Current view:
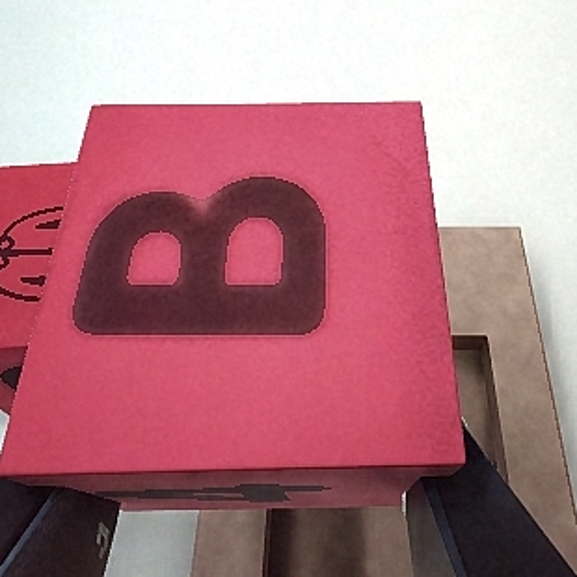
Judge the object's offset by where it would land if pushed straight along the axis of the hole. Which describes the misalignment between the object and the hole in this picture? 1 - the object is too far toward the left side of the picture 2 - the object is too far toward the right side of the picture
1

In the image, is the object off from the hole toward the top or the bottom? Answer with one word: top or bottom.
top

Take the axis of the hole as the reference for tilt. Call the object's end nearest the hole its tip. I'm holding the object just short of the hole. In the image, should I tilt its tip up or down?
Down

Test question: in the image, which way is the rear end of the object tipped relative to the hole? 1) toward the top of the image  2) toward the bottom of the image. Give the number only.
2

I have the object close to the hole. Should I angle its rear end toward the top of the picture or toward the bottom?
Top
